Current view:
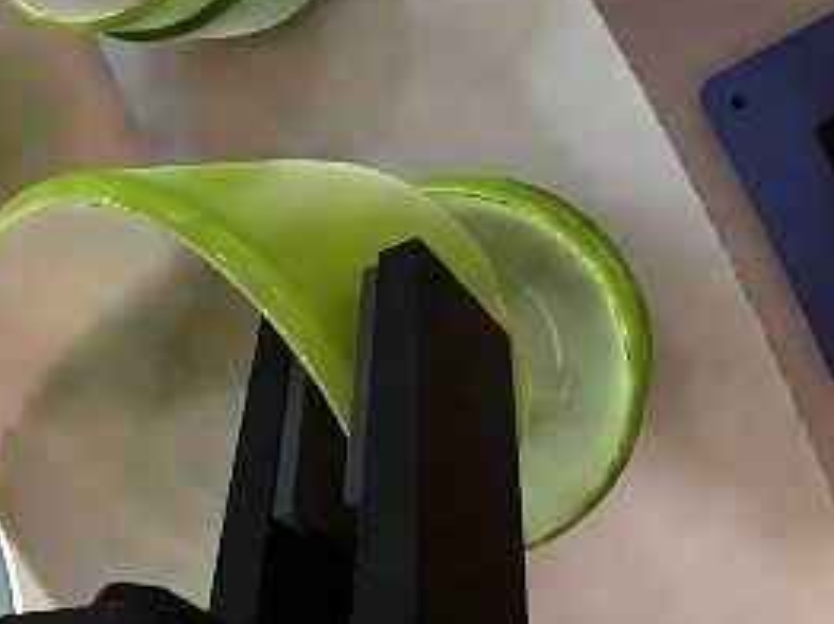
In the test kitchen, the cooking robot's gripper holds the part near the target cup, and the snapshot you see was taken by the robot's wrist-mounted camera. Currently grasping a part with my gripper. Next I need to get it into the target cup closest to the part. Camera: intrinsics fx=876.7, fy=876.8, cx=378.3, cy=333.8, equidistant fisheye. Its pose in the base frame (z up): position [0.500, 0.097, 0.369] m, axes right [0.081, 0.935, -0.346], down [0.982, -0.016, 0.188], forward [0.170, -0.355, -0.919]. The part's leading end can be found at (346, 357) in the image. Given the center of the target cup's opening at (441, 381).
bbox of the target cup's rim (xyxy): [274, 194, 629, 553]

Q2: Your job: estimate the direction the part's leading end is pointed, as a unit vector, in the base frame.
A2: [-0.15, 0.20, -0.97]
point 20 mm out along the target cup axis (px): (419, 400)
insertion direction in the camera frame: [0.35, -0.19, 0.92]
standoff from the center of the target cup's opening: 44 mm

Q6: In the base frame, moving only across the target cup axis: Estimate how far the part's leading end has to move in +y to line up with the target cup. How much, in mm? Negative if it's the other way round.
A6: 9

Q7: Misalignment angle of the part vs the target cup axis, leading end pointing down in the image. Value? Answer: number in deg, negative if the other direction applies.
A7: -10

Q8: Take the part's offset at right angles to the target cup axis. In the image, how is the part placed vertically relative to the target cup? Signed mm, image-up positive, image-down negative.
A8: +15 mm

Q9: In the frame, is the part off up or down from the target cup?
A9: up
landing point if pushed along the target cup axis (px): (407, 324)
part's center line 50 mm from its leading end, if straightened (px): (240, 417)
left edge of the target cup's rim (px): (273, 366)

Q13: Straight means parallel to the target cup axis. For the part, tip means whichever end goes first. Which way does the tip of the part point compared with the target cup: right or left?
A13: Right
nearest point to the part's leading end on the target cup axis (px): (388, 427)

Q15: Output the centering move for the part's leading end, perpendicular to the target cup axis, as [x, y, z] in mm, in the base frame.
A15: [16.3, 8.7, 0.0]
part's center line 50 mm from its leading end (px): (203, 452)
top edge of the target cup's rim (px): (443, 192)
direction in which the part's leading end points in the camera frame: [0.51, -0.33, 0.79]
